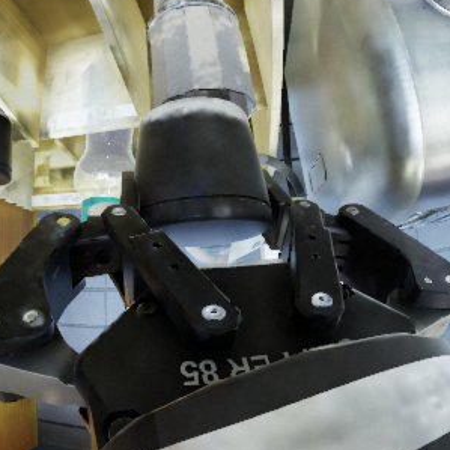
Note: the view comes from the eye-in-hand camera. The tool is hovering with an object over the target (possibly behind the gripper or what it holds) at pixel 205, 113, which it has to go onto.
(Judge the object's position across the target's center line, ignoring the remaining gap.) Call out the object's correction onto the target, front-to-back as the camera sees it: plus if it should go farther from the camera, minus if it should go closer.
+4 mm
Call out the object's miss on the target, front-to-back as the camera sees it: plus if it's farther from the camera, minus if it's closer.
-4 mm
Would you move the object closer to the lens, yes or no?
No
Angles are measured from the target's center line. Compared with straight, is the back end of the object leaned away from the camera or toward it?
Toward the camera
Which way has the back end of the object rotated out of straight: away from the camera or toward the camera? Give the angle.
Toward the camera, 3°
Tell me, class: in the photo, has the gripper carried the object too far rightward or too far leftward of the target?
It has carried it too far leftward.
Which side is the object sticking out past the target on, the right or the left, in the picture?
left
